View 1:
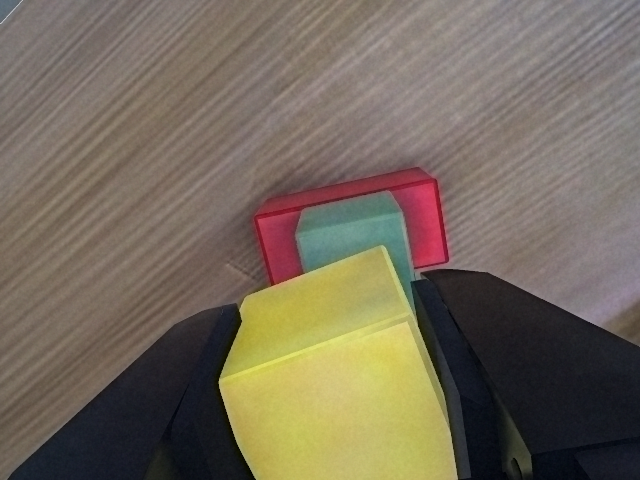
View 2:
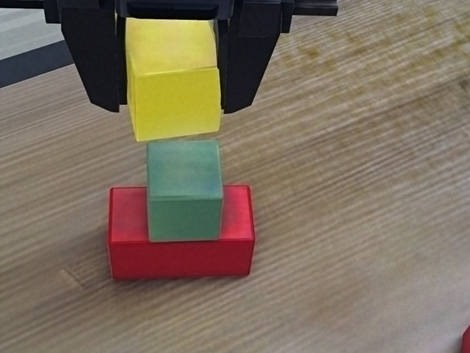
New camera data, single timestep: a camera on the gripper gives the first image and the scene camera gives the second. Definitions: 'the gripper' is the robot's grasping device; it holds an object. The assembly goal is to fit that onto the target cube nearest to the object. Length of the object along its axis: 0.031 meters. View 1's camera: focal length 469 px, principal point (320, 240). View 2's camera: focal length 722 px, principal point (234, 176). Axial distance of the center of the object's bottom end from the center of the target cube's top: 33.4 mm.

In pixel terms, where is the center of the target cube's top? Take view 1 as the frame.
(359, 273)
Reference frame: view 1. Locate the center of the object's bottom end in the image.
(340, 333)
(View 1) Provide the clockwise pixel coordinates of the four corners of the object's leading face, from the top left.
(243, 295), (383, 242), (432, 369), (301, 414)
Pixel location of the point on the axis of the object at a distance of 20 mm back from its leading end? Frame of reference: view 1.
(343, 393)
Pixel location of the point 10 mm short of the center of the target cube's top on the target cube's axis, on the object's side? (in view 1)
(361, 288)
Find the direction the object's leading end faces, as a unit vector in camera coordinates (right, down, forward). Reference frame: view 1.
[0.01, -0.28, 0.96]
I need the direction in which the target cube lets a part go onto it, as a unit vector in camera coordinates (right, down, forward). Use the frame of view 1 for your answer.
[0.03, -0.28, 0.96]
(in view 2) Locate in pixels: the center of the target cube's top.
(184, 168)
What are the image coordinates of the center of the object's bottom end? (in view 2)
(170, 106)
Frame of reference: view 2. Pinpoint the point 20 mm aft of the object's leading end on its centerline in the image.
(171, 64)
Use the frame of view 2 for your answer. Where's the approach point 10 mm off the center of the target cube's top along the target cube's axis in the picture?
(184, 151)
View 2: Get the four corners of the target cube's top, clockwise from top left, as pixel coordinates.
(146, 139), (219, 138), (224, 197), (146, 199)
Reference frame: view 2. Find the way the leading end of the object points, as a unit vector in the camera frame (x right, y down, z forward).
[-0.09, 0.61, 0.79]
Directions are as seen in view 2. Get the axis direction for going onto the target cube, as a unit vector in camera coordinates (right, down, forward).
[-0.07, 0.61, 0.79]
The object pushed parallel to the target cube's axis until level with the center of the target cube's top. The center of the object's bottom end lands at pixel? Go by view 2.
(170, 166)
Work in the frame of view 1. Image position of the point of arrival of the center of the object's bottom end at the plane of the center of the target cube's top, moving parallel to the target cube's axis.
(338, 274)
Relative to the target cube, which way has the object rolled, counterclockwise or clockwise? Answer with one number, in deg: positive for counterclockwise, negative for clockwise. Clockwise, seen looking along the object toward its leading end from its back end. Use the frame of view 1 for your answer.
+9
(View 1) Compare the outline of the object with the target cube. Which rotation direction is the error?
Counterclockwise
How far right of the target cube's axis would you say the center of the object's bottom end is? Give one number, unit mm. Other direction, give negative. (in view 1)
-5.4
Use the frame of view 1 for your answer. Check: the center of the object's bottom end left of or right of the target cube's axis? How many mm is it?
5.4 mm left
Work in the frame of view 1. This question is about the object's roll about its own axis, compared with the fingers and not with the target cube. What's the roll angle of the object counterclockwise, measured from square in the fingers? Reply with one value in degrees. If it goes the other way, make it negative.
+10
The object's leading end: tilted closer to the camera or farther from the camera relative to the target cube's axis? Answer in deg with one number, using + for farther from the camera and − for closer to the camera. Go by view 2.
0
